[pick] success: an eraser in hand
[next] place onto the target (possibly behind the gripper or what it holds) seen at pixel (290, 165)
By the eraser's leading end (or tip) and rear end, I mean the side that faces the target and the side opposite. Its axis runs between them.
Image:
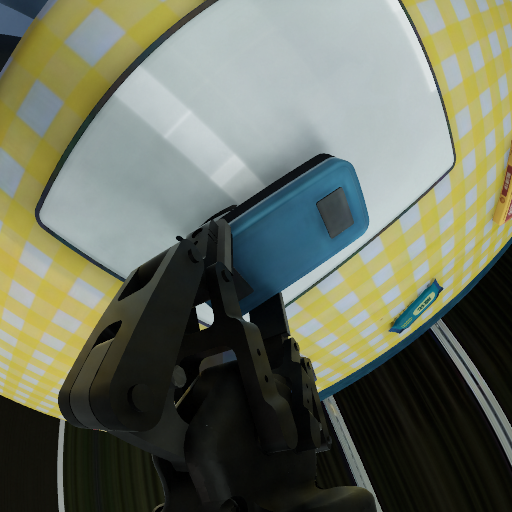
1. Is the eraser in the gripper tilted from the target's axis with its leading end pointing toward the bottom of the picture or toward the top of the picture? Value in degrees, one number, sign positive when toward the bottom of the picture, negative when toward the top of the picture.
4

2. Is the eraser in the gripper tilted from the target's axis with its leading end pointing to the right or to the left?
left

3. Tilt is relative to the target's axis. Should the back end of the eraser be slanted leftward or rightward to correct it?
It should be slanted leftward.

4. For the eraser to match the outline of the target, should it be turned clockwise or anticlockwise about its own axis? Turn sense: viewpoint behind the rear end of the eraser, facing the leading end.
anticlockwise

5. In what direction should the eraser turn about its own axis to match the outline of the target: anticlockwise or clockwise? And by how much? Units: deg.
anticlockwise, 11 degrees

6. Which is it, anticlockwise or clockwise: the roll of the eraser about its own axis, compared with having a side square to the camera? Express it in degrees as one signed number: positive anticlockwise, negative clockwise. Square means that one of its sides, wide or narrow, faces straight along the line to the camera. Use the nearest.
-4

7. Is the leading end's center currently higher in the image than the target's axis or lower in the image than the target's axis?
lower

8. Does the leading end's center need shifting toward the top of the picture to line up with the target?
yes

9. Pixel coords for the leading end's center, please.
(271, 230)

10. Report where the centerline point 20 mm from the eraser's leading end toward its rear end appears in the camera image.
(284, 246)

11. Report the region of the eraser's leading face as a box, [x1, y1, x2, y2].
[172, 147, 353, 301]

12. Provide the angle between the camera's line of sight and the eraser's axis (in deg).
35 degrees

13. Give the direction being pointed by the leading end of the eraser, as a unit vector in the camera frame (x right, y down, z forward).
[-0.29, -0.53, 0.79]

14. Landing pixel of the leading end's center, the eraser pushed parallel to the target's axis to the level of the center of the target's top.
(262, 212)
